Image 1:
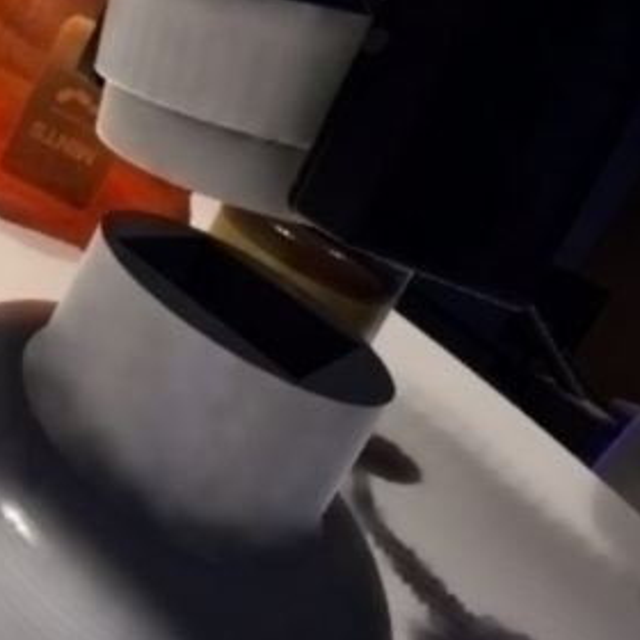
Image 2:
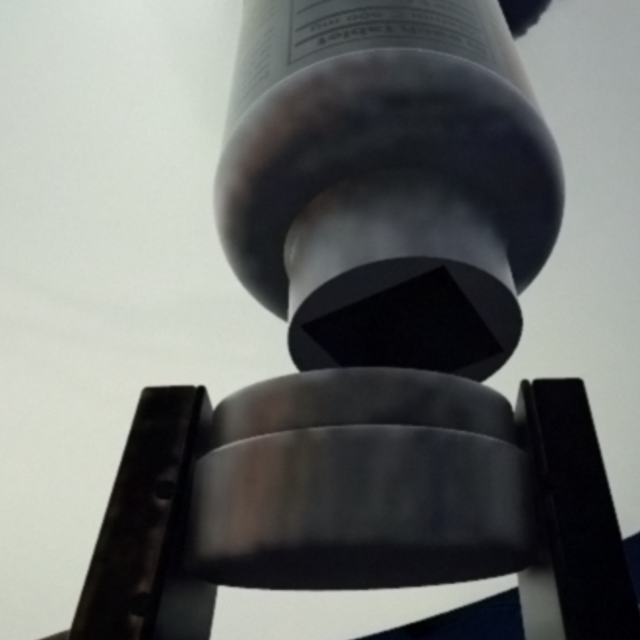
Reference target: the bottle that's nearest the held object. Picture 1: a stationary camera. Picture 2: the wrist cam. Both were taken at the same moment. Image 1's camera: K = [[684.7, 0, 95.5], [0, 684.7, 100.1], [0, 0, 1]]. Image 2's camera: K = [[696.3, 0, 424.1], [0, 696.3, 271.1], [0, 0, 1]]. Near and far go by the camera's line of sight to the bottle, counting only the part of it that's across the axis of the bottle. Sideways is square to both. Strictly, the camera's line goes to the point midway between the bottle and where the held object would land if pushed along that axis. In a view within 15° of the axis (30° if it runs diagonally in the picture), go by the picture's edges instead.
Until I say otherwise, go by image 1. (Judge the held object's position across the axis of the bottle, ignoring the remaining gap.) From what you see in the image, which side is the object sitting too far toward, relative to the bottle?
The left

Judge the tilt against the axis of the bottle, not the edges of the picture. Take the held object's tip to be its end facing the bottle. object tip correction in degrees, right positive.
-12.7

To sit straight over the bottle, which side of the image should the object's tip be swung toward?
Left

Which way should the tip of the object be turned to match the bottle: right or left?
Left

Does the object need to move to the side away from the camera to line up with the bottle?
No

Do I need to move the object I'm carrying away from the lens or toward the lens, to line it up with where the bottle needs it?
I need to move it toward the lens.

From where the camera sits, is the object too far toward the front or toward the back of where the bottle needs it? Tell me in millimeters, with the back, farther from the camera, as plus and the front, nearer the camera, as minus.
+4.3 mm

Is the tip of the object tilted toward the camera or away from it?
away

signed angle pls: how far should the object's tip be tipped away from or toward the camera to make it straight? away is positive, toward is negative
-7.6°

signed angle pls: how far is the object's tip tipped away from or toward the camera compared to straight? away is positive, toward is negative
+7.6°
